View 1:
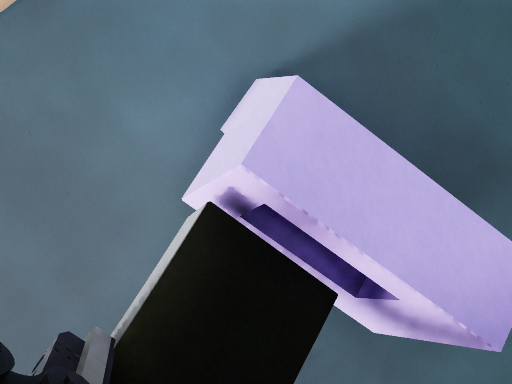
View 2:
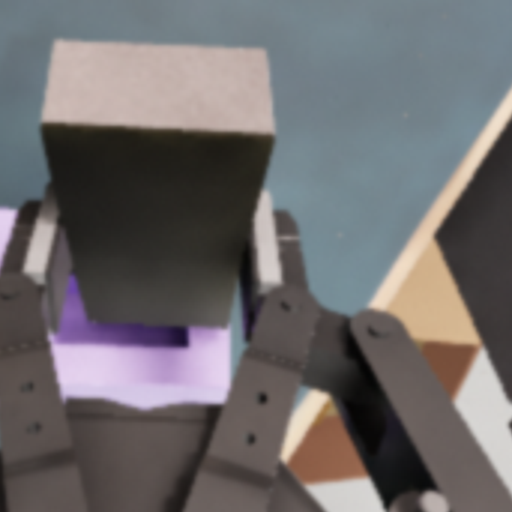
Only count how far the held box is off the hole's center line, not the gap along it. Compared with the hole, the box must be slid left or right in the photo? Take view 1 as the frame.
Right

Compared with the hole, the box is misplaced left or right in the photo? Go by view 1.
Left

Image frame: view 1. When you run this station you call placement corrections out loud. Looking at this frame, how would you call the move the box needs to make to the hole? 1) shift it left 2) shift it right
2

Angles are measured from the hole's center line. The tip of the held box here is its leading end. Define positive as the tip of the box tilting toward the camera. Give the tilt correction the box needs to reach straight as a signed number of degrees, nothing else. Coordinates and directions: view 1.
4

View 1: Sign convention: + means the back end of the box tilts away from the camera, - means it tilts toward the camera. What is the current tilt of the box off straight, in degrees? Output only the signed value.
-4
